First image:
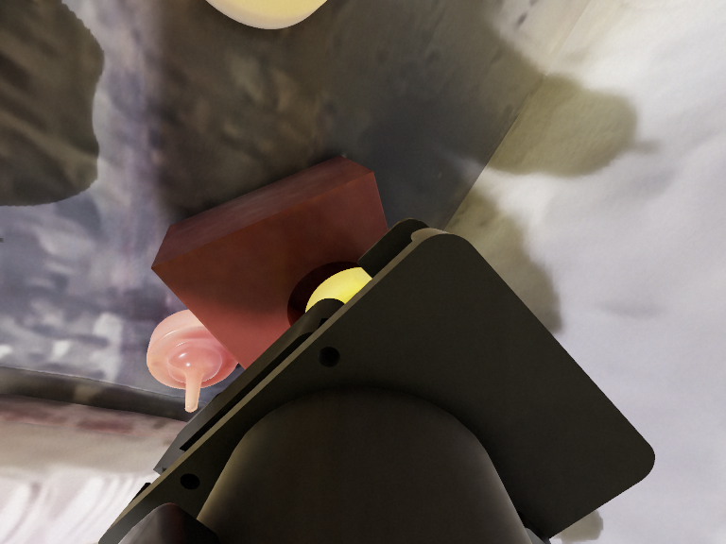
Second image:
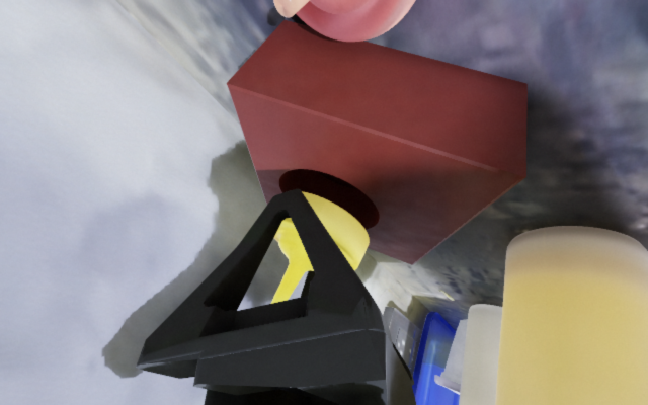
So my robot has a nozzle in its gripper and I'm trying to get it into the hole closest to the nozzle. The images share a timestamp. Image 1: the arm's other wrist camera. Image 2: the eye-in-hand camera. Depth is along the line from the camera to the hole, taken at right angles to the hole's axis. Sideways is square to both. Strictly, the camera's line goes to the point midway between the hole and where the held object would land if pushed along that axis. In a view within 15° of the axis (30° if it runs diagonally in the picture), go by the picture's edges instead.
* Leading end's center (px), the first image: [353, 309]
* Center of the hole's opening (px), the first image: [337, 306]
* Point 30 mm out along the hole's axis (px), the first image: [356, 341]
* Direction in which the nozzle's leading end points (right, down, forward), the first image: [-0.37, -0.55, 0.75]
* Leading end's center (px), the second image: [322, 222]
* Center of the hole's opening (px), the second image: [327, 203]
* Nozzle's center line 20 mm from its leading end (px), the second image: [305, 252]
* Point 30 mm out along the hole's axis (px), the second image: [305, 251]
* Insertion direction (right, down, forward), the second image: [0.37, -0.81, 0.46]
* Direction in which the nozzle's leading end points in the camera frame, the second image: [0.44, -0.76, 0.48]
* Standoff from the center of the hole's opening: 9 mm
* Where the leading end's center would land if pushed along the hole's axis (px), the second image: [328, 209]
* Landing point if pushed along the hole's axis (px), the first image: [347, 299]
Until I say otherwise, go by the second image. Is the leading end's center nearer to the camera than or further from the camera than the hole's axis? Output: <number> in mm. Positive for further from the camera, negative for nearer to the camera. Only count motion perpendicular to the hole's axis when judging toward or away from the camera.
7
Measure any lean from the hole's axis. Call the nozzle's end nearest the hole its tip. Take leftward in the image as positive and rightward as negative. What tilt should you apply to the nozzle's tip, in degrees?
5°
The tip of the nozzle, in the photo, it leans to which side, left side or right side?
right
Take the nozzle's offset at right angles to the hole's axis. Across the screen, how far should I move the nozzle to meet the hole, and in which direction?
2 mm to the left
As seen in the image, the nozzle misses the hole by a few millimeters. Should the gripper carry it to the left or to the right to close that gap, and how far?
To the left, 2 mm
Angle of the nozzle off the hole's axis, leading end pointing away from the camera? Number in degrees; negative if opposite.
1
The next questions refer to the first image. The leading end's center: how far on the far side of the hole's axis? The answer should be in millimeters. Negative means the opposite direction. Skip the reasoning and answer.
0
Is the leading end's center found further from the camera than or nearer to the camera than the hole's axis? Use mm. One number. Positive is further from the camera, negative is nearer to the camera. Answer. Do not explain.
0
